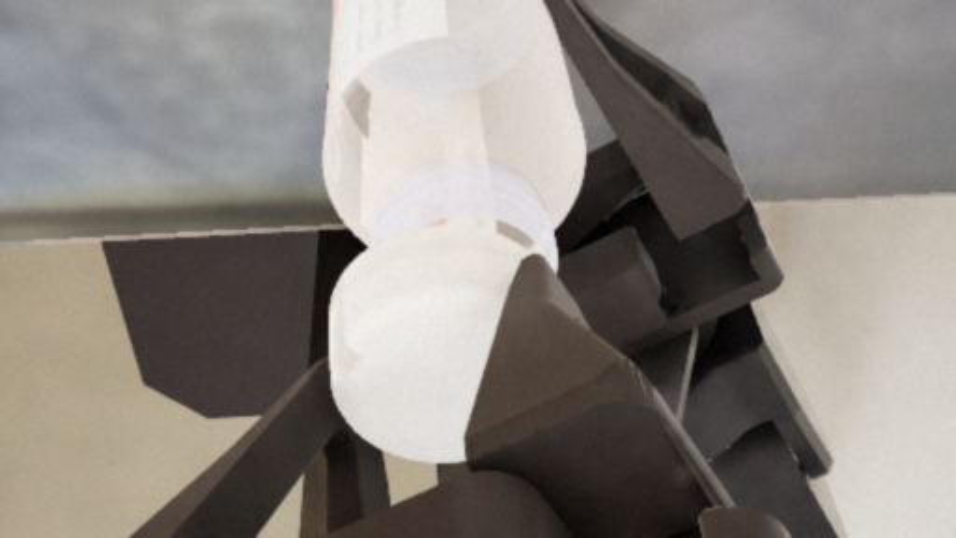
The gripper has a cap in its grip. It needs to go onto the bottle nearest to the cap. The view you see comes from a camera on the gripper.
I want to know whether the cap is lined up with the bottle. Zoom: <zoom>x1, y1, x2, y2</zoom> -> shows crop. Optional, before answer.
<zoom>250, 98, 690, 538</zoom>
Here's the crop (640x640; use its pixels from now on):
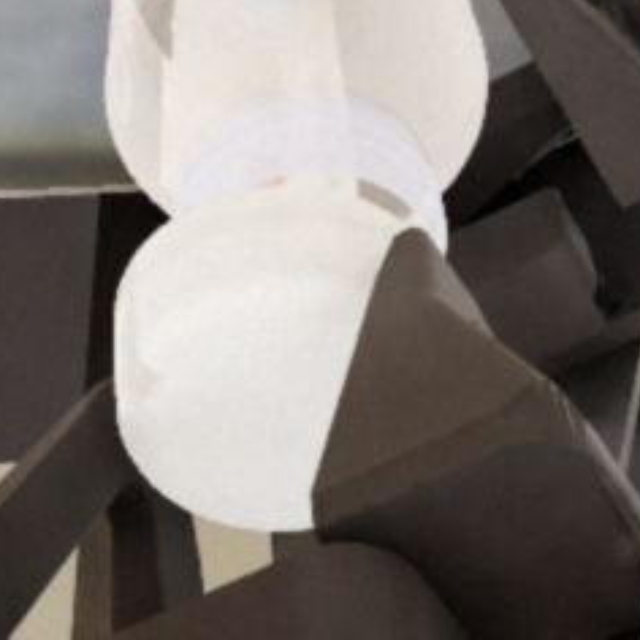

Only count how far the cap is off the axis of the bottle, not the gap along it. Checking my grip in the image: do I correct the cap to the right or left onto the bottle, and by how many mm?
Right, 4.4 mm

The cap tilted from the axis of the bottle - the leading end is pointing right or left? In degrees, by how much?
0.4° right
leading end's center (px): (282, 312)
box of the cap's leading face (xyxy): [115, 179, 445, 428]
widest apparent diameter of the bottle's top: 266 px
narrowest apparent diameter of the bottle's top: 201 px
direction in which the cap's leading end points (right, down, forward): [-0.06, -0.62, 0.78]
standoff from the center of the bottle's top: 7.3 mm
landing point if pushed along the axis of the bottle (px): (279, 275)
